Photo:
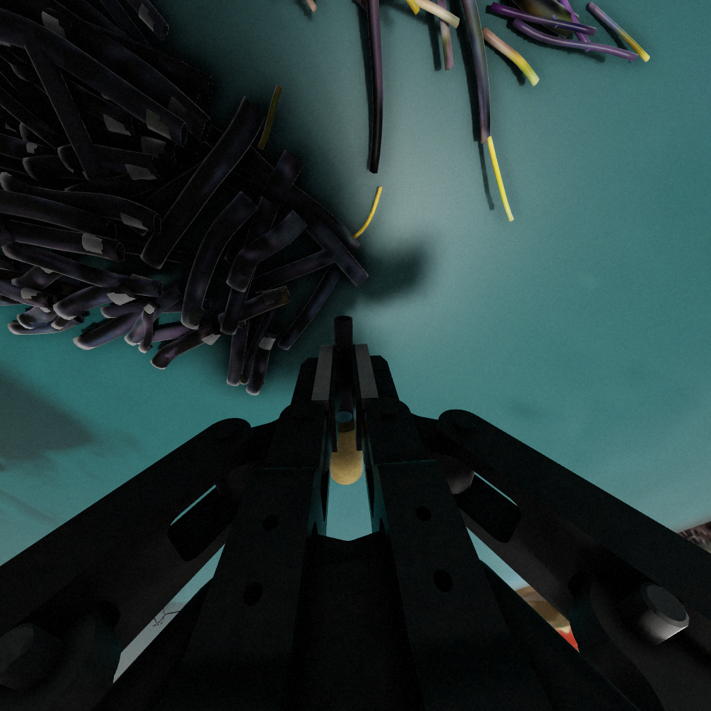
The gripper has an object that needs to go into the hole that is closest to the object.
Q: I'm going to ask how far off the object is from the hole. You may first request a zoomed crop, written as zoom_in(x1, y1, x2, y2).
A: zoom_in(300, 350, 400, 450)
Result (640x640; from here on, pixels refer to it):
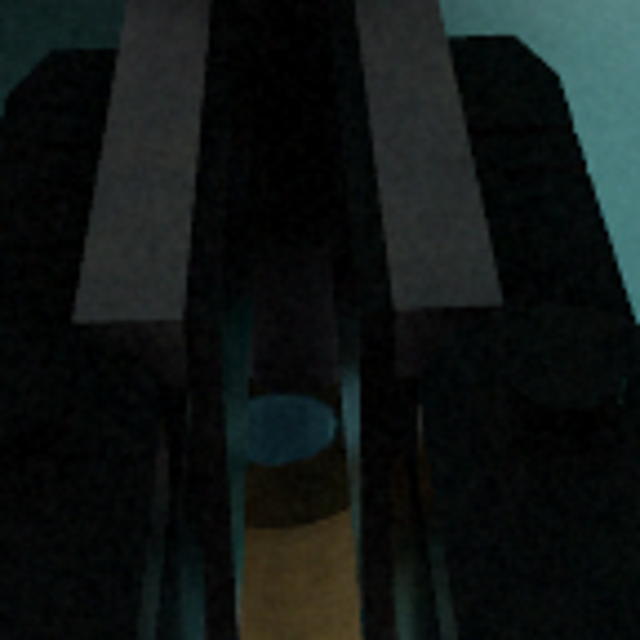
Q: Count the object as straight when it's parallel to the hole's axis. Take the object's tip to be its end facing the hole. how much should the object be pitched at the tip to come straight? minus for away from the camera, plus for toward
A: +3°
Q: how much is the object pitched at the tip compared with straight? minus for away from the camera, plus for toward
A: -3°
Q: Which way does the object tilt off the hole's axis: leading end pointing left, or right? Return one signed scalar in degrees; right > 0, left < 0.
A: 0
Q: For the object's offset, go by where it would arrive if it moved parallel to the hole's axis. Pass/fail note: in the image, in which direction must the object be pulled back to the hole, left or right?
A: Left
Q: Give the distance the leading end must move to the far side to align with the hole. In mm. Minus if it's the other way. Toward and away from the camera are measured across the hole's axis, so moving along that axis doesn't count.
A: -2.1
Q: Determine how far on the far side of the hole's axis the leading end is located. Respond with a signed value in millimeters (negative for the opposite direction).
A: 2.1
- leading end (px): (295, 371)
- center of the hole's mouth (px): (276, 428)
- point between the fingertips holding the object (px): (287, 148)
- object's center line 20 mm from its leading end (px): (288, 169)
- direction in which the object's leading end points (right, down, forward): [0.00, 0.78, 0.62]
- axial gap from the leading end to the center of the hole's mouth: 3.6 mm
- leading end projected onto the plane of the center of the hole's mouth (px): (297, 404)
